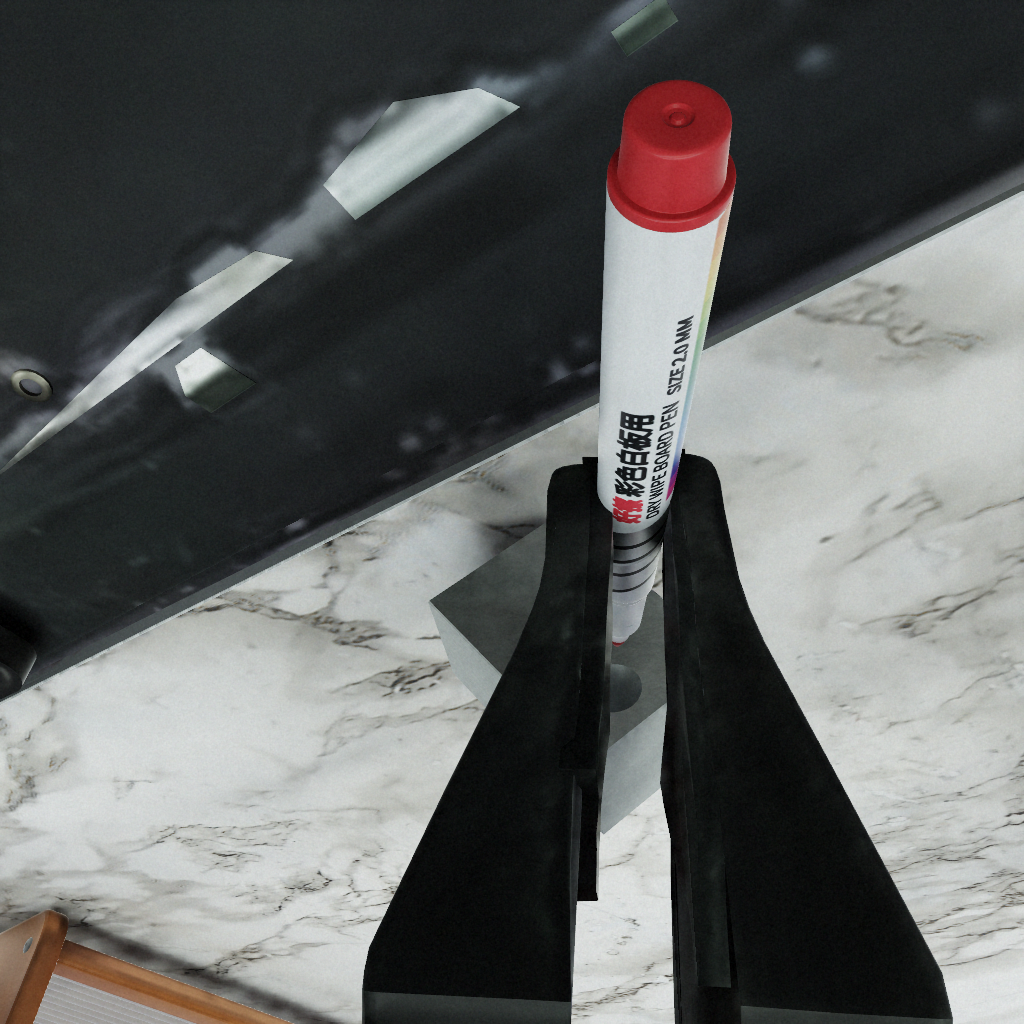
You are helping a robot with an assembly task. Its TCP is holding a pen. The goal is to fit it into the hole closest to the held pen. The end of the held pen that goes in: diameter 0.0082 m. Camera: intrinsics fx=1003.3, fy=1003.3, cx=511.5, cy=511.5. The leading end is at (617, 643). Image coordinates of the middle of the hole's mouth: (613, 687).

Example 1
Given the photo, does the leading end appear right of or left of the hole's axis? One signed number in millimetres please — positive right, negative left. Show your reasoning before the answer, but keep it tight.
Leading end at (617, 643), hole at (613, 687)
Gap along the axis ≈ 15.4 mm
Pushed straight in, it lands at (623, 686)
Its miss has a component of 10.7 px right
Scale that way ≈ 4.67 px/mm
Offset = 10.7 / 4.67 = 2.3 mm
Answer: 2.3
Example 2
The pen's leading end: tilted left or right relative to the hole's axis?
Left
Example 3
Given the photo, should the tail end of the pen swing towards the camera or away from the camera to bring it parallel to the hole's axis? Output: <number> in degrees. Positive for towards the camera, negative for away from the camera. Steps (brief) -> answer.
Leading end at (617, 643)
50 mm back along its center line: (628, 544)
If it were straight, that would be at (588, 463)
The difference has a component of 72.7 px towards the camera
At about 4.28 px/mm, that's 72.7 / 4.28 = 17.0 mm
Its tail end leans asin(17.0 / 50) = 20° that way, so its leading end points away from the camera
Answer: -20
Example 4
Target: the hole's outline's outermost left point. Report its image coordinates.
(584, 692)
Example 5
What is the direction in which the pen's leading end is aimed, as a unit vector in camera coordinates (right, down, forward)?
[0.06, 0.43, 0.90]
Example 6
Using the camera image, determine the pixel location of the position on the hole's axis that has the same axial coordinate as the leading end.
(605, 644)
